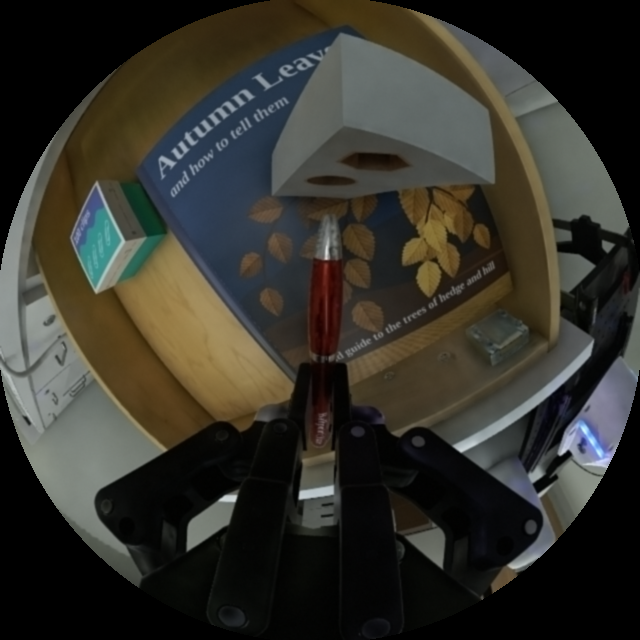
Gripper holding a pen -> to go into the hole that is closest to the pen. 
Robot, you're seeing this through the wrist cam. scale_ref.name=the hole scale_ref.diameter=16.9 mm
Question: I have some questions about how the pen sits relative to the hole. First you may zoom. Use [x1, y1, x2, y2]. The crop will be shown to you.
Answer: [220, 100, 420, 300]
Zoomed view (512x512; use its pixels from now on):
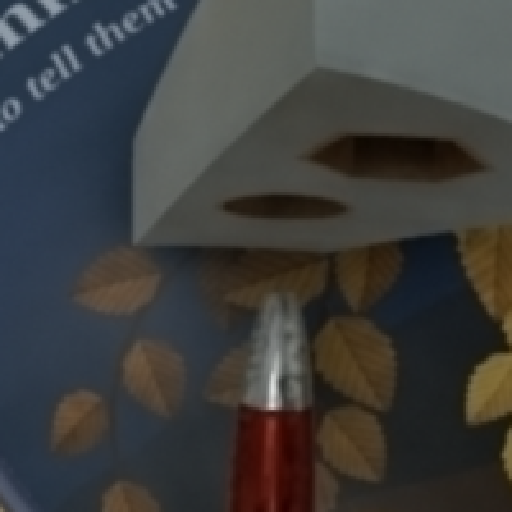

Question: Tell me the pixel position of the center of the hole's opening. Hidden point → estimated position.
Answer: (284, 207)

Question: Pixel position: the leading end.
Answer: (280, 291)

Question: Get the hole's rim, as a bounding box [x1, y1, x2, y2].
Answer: [222, 194, 346, 218]

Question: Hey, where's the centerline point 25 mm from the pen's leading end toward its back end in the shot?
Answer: (273, 470)

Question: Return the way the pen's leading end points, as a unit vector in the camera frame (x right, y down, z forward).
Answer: [0.03, -0.88, -0.48]

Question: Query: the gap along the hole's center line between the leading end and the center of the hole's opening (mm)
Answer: 12.3 mm

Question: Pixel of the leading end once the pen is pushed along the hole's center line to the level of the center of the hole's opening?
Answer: (281, 200)

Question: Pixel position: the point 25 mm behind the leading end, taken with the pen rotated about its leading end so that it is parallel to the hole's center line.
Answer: (278, 475)

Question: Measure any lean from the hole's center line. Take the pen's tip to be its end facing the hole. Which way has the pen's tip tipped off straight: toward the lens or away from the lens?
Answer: Toward the lens, by 5°.

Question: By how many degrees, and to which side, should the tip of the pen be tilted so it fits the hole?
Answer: 2° to the left

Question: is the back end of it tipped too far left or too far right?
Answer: left

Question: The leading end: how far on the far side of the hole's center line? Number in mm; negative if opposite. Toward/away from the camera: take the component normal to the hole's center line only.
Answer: -4.6

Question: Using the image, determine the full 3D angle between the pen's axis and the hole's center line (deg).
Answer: 5 degrees
